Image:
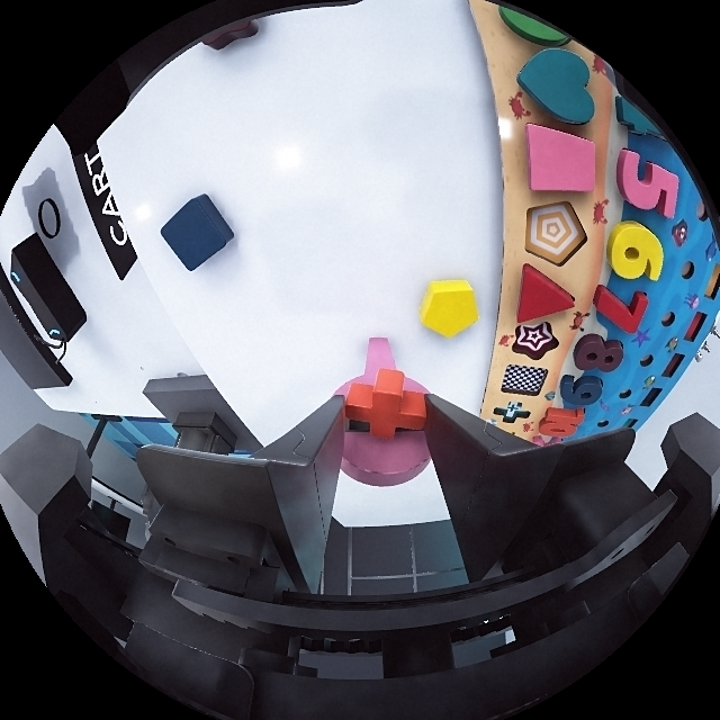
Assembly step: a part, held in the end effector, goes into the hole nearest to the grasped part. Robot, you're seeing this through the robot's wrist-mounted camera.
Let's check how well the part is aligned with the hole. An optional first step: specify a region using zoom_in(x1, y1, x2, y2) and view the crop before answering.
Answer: zoom_in(260, 340, 420, 500)
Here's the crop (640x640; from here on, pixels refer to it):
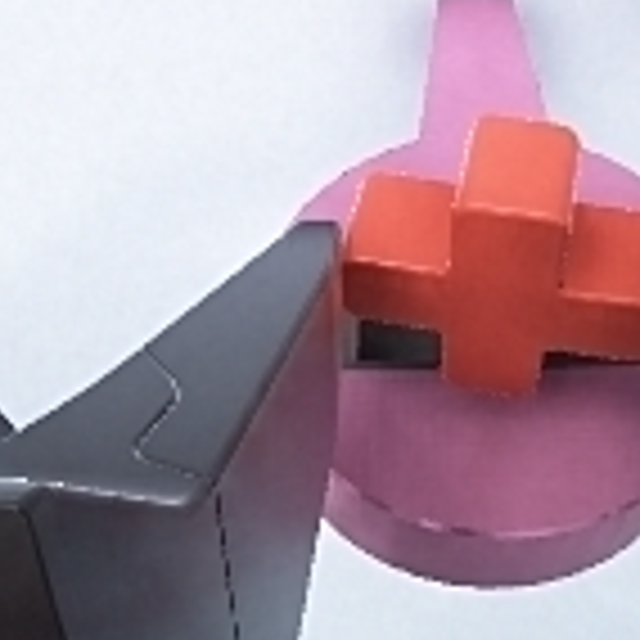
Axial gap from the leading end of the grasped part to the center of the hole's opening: 4.4 mm
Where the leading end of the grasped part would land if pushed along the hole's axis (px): (491, 368)
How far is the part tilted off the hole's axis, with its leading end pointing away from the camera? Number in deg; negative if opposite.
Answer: 0
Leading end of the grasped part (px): (493, 349)
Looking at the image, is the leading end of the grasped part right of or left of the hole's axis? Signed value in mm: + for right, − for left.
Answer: -0.1
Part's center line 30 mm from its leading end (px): (518, 183)
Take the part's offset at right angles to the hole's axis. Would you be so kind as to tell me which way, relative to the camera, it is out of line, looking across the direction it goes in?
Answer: Toward the camera
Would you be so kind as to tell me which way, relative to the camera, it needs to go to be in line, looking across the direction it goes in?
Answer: Away from the camera
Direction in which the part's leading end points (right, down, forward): [-0.01, 0.71, 0.70]
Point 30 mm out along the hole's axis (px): (522, 146)
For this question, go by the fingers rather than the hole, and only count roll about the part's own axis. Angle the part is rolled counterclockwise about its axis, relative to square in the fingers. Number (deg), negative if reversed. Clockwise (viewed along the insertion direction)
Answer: -12
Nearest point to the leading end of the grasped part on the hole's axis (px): (503, 287)
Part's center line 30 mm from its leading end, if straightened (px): (516, 183)
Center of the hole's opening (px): (500, 307)
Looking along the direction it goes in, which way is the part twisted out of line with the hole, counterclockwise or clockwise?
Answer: It's twisted 12° clockwise out of line.
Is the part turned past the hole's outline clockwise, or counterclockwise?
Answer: clockwise
